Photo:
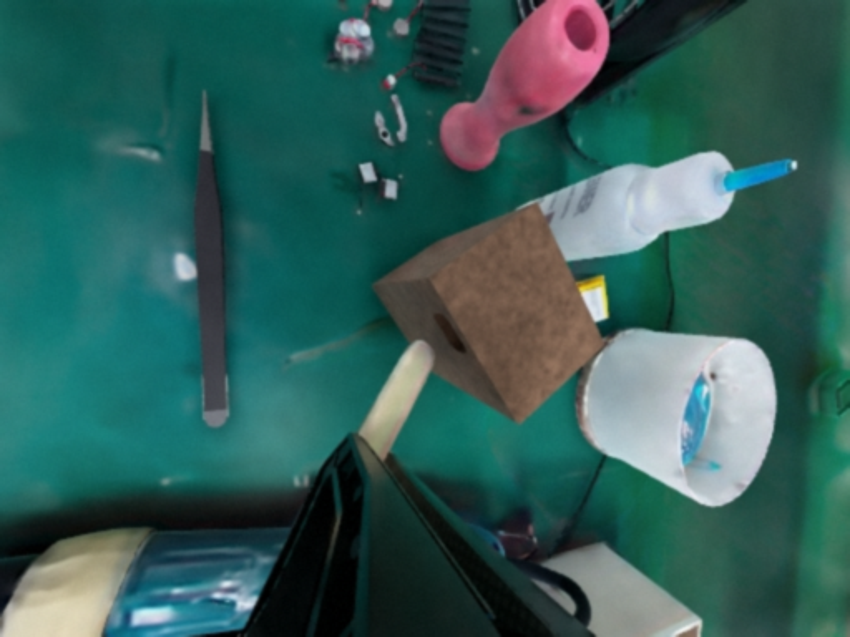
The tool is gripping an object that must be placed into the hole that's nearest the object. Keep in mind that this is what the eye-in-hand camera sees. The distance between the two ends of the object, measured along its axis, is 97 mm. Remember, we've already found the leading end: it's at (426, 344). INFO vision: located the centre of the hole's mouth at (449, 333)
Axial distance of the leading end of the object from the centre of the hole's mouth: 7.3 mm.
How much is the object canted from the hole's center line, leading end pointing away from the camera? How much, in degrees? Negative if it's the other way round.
5
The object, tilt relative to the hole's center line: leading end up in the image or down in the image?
up
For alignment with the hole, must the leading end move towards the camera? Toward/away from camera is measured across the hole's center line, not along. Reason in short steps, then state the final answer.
Leading end at (426, 344), hole at (449, 333)
Gap along the axis ≈ 7.3 mm
Pushed straight in, it lands at (443, 330)
Its miss has a component of 3.3 px away from the camera
Scale that way ≈ 0.89 px/mm
Offset = 3.3 / 0.89 = 3.7 mm
=> yes
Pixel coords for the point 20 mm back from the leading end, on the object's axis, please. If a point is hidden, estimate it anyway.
(393, 401)
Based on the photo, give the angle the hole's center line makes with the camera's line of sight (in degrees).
73
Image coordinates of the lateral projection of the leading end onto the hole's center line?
(431, 347)
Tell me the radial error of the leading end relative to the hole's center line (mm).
4.1
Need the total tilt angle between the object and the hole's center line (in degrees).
23
